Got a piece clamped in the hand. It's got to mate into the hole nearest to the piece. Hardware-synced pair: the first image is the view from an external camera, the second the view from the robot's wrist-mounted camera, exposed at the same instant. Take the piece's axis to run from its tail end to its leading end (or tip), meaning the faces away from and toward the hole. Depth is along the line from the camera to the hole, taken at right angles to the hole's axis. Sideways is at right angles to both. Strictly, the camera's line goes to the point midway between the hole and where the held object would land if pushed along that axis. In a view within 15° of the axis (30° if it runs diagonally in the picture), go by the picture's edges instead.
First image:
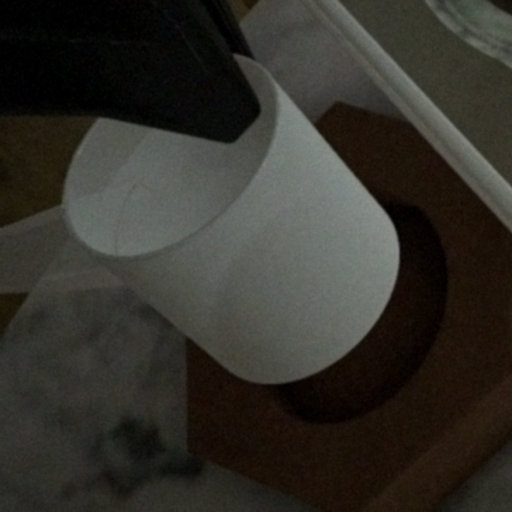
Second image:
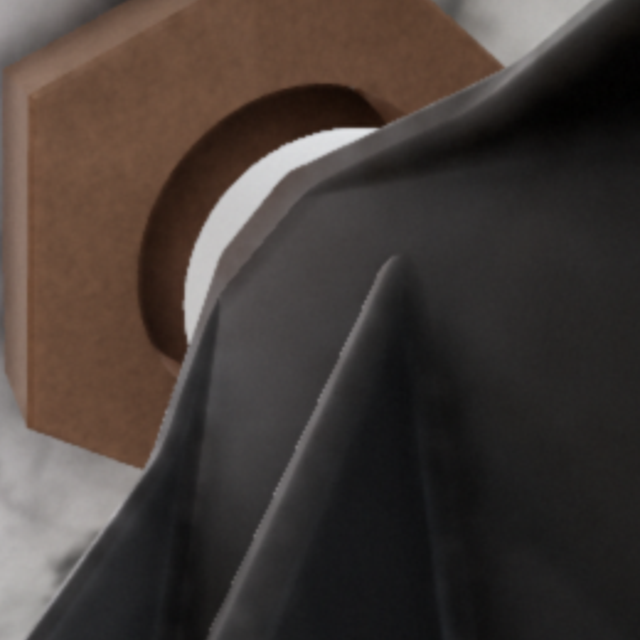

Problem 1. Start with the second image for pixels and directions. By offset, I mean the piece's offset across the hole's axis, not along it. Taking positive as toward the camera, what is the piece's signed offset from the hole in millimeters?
-0.7 mm
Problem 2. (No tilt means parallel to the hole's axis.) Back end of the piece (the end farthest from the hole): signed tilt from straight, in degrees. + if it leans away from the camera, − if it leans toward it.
-14°
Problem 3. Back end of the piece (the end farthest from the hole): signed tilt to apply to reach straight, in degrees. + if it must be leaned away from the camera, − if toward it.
14°
